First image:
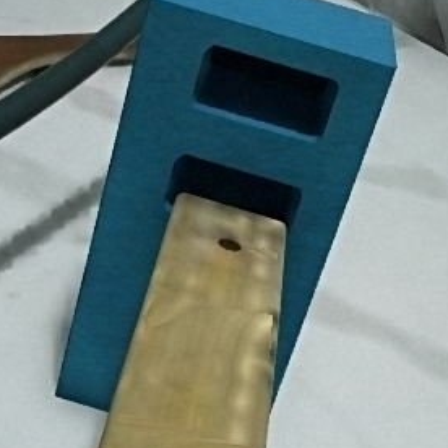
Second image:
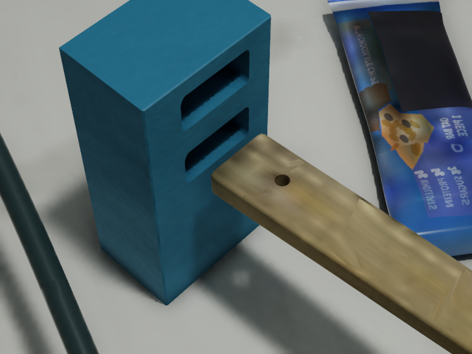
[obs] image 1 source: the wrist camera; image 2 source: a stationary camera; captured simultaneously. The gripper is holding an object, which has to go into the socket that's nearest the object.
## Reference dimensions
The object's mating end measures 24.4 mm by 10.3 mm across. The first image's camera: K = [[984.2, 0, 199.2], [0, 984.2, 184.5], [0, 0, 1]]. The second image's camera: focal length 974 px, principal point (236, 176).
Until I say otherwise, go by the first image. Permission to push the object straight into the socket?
No. Move the object 2.2 mm toward the camera. Then guide it straight in.
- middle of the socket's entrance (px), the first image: (231, 199)
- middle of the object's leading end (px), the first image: (227, 223)
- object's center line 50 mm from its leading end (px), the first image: (199, 351)
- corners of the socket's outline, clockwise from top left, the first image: (176, 151), (304, 189), (285, 246), (161, 209)
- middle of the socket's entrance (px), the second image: (217, 145)
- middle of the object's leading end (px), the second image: (235, 160)
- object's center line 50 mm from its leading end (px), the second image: (358, 247)
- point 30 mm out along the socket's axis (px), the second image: (287, 197)
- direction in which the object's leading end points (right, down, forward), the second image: [-0.73, -0.52, 0.44]
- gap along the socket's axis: 7.3 mm
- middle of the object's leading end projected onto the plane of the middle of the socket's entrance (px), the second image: (218, 148)
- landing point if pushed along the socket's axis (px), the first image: (231, 208)
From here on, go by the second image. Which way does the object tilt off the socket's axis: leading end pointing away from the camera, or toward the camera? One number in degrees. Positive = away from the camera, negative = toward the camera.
1
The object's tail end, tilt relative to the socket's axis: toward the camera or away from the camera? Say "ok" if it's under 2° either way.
ok
